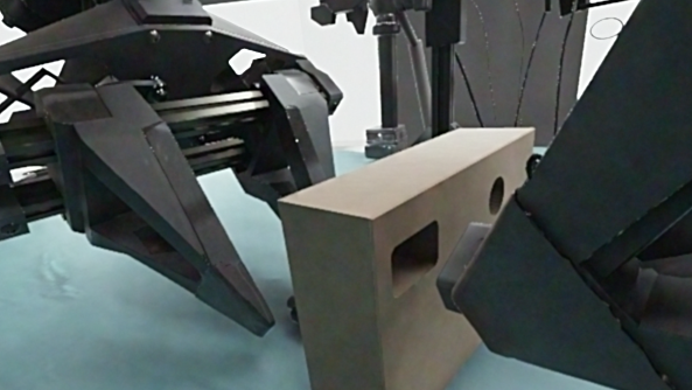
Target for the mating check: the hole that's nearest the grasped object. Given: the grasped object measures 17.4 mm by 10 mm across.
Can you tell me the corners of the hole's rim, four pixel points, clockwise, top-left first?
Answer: [390, 250], [438, 217], [438, 263], [393, 301]

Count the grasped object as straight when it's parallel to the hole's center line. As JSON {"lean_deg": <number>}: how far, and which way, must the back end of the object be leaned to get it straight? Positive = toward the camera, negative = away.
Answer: {"lean_deg": -2}

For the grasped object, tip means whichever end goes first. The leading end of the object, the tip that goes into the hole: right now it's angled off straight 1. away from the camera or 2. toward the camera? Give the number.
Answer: 1

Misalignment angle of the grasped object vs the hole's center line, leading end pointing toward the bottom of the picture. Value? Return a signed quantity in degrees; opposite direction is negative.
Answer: +1

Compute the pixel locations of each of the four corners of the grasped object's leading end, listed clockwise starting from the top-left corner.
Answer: [469, 218], [478, 250], [444, 311], [431, 281]

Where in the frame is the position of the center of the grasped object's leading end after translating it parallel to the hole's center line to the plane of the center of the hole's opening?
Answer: [421, 255]

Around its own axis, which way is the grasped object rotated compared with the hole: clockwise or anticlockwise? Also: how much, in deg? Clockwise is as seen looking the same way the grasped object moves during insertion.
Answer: Anticlockwise, 25 degrees

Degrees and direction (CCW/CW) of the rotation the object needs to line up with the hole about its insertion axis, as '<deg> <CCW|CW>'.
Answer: 25 CW

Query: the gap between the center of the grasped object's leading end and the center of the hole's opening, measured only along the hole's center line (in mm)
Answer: 8.2 mm

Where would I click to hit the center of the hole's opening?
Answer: [416, 257]

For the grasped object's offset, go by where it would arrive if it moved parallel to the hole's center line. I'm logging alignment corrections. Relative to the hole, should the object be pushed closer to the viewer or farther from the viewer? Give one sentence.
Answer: It should be pushed closer to the viewer.

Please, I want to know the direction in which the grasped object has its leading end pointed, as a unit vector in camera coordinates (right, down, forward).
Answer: [-0.69, -0.15, 0.71]

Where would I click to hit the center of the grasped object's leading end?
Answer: [456, 264]

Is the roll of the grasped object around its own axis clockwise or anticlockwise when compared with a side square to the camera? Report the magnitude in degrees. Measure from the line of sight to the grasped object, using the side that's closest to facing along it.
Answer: Clockwise, 35 degrees
